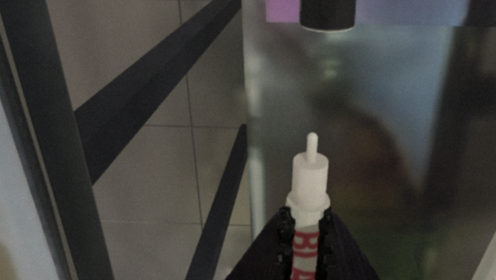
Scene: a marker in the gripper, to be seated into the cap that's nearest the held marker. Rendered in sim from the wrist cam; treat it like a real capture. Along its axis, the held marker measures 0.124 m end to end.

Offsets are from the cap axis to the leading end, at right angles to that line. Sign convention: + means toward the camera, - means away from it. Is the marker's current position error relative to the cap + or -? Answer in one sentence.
The error is +.
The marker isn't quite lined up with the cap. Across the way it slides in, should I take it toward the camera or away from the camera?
away
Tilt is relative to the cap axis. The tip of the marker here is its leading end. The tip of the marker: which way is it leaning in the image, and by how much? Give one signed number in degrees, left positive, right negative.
-1.8°
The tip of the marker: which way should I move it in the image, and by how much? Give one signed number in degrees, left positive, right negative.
1.8°
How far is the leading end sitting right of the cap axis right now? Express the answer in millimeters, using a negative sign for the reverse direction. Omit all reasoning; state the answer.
-2.0
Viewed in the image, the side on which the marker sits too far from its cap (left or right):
Left
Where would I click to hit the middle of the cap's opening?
(326, 25)
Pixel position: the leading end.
(312, 133)
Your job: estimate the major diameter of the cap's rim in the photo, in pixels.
47 px
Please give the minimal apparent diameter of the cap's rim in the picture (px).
12 px
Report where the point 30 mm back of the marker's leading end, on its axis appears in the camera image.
(305, 247)
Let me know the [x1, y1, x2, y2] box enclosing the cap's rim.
[303, 19, 350, 31]
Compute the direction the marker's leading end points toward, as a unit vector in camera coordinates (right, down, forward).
[0.06, -0.92, -0.39]
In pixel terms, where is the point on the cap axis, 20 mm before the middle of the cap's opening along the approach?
(322, 120)
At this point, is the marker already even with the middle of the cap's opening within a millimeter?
No
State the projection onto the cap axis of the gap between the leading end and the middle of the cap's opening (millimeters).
21.9 mm
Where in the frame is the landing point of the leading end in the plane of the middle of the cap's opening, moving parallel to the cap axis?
(316, 27)
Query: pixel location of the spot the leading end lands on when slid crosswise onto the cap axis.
(322, 129)
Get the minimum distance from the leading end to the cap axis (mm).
2.7 mm
